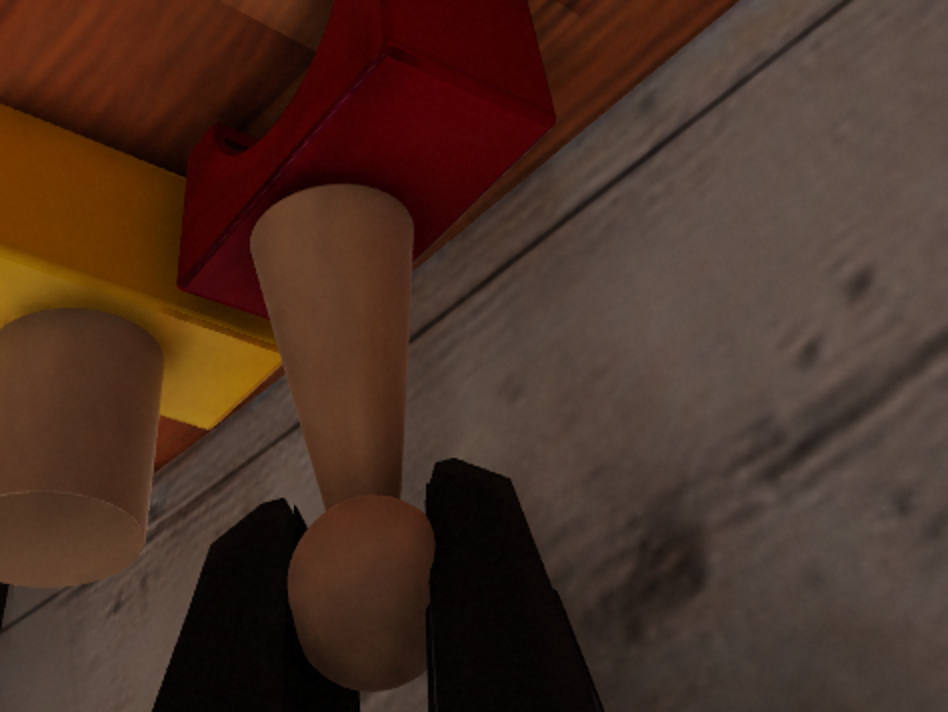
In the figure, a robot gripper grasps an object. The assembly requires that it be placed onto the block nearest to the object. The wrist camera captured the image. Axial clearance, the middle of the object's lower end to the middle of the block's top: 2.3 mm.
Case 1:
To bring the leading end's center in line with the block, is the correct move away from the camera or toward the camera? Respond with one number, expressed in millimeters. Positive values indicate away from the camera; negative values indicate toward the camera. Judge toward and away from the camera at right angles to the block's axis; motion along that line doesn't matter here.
-2.0
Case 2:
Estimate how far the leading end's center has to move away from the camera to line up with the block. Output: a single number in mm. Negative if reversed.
-2.0
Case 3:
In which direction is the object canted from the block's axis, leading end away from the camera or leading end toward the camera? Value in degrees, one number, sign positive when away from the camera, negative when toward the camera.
-1
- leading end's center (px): x=332, y=235
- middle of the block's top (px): x=357, y=213
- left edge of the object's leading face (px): x=250, y=244
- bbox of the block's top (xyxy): [172, 46, 561, 344]
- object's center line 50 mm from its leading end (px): x=372, y=587
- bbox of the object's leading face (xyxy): [250, 182, 412, 284]
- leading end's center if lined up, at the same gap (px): x=358, y=225
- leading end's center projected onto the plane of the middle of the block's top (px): x=331, y=223
